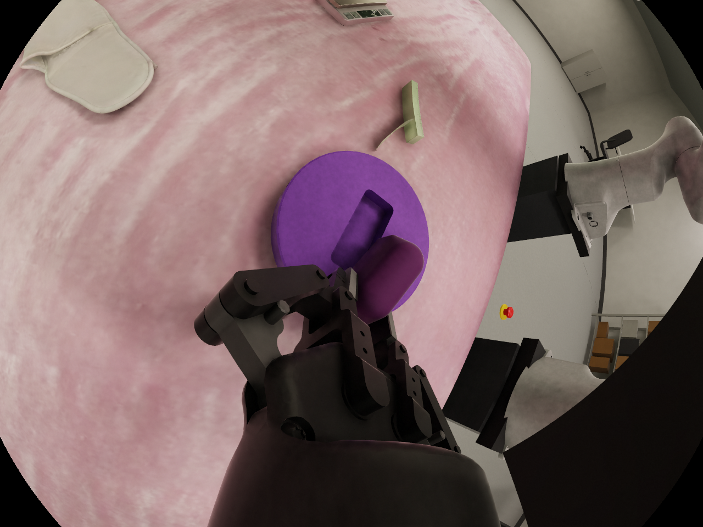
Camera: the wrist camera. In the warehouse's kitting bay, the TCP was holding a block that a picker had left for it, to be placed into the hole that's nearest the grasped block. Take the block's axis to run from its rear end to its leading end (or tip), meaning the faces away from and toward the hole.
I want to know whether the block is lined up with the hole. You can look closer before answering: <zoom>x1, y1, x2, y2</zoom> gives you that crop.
<zoom>230, 130, 500, 400</zoom>
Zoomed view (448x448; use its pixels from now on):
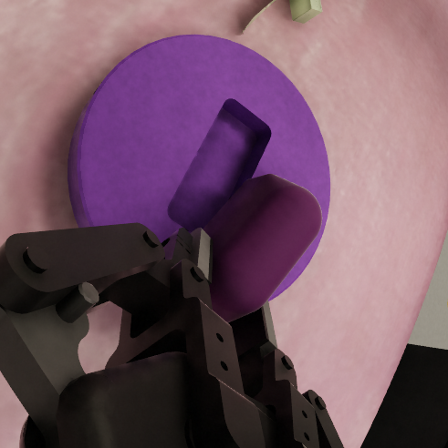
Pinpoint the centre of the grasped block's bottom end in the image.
(226, 247)
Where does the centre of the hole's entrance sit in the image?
(223, 168)
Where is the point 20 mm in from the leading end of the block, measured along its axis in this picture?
(250, 247)
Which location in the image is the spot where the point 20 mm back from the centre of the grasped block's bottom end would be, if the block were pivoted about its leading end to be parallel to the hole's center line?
(252, 247)
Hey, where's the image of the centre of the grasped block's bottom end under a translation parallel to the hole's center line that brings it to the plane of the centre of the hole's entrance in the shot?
(224, 247)
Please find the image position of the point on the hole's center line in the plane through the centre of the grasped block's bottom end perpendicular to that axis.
(226, 167)
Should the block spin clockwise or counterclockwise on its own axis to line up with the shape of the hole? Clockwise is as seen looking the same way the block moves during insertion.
Counterclockwise
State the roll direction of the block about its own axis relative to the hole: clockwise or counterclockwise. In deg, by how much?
14° clockwise
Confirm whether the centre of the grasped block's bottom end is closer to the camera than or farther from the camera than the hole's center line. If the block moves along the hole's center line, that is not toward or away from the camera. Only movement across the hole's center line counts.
Closer
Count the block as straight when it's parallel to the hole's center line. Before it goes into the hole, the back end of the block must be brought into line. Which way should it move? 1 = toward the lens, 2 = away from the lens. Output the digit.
2
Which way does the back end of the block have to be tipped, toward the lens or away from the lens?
Away from the lens
